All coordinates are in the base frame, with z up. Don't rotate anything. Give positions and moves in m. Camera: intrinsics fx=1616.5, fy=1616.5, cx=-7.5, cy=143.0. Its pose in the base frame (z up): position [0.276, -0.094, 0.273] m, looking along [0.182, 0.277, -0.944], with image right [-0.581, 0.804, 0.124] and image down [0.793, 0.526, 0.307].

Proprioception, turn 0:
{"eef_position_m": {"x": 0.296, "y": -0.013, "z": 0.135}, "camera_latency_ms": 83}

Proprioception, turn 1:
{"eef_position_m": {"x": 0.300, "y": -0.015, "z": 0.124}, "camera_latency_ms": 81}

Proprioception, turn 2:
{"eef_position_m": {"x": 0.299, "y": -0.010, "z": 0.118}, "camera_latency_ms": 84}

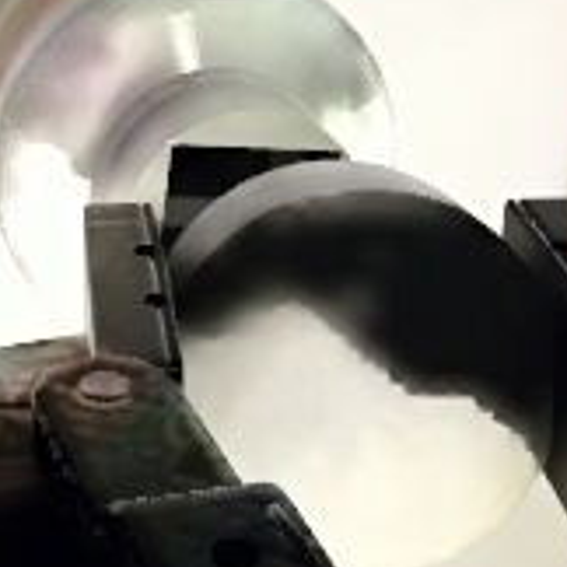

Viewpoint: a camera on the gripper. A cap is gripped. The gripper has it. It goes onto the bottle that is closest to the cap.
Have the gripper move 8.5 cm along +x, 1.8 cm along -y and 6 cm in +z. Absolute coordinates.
{"x": 0.384, "y": -0.028, "z": 0.178}

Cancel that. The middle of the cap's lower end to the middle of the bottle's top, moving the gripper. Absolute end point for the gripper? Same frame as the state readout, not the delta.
{"x": 0.298, "y": -0.012, "z": 0.089}

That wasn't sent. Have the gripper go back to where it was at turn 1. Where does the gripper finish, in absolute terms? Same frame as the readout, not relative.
{"x": 0.300, "y": -0.015, "z": 0.124}
